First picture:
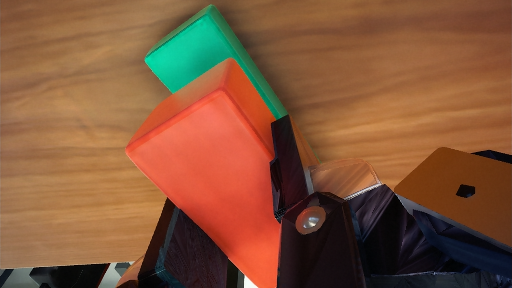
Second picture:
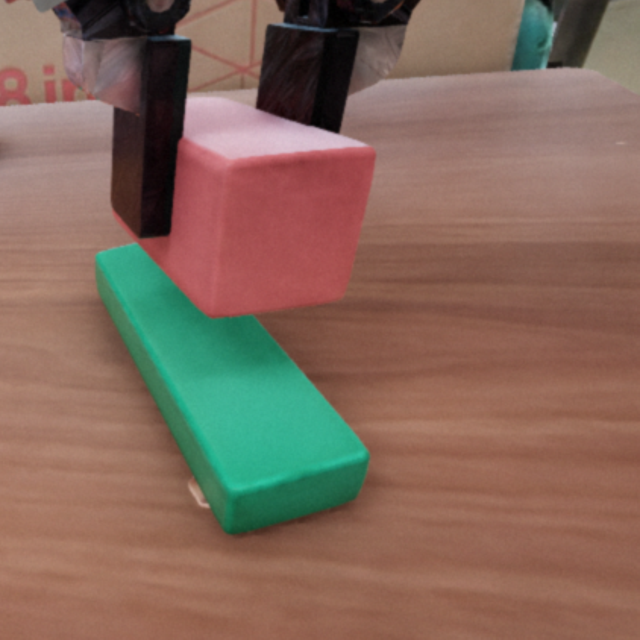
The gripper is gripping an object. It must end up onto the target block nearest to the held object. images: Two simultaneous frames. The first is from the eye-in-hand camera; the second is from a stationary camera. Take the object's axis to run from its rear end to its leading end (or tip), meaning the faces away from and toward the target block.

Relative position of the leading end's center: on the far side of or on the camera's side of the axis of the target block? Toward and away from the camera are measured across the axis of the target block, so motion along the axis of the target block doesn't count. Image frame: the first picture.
camera's side

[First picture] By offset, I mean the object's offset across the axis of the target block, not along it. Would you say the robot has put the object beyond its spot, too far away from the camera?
No

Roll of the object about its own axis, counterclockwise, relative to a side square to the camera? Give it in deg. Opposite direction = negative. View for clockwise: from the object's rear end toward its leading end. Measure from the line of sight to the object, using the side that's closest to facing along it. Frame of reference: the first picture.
36

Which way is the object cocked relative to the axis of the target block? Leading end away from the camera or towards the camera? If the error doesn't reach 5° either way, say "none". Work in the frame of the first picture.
away

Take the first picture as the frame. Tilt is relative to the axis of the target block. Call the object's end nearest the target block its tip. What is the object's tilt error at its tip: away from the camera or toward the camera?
The tip is off by 10° away from the camera.
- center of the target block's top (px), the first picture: x=250, y=135
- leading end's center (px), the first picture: x=248, y=153
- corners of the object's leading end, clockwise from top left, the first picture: x=156, y=104, x=232, y=52, x=327, y=194, x=260, y=226
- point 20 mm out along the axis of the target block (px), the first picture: x=246, y=170
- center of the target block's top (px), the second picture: x=200, y=328
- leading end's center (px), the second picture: x=208, y=253
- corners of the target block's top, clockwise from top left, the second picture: x=92, y=251, x=183, y=230, x=378, y=453, x=230, y=495
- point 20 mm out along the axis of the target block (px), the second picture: x=202, y=257
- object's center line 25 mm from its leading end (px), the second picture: x=219, y=143
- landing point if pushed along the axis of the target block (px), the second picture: x=206, y=314
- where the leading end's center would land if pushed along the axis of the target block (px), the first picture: x=251, y=123

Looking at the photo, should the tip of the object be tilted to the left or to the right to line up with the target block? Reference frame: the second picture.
To the right.
